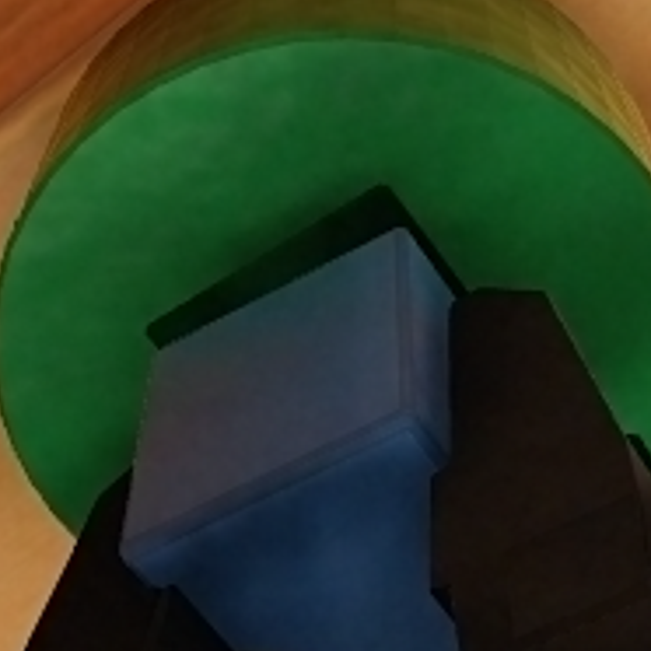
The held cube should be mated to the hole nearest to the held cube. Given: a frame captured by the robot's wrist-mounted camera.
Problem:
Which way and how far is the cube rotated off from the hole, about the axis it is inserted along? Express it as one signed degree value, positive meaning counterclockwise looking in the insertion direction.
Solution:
-3°

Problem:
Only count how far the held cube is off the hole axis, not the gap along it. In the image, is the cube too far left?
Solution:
No

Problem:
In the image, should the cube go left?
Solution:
Yes

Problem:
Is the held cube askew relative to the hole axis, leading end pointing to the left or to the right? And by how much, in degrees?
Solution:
0°

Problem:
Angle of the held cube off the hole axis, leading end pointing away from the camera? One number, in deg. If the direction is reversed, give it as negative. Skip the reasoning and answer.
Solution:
-5

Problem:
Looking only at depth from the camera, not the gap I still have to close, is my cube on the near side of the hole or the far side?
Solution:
It's on the near side.

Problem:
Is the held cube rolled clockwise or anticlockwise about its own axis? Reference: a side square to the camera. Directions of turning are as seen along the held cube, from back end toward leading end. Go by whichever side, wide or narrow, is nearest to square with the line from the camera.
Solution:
Anticlockwise
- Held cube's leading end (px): x=357, y=394
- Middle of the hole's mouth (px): x=350, y=368
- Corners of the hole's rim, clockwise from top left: x=140, y=328, x=384, y=180, x=554, y=406, x=320, y=538
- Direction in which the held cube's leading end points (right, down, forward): [-0.04, -0.50, 0.87]
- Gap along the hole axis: 14 mm
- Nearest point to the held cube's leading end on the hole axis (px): x=349, y=443
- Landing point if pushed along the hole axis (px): x=358, y=321
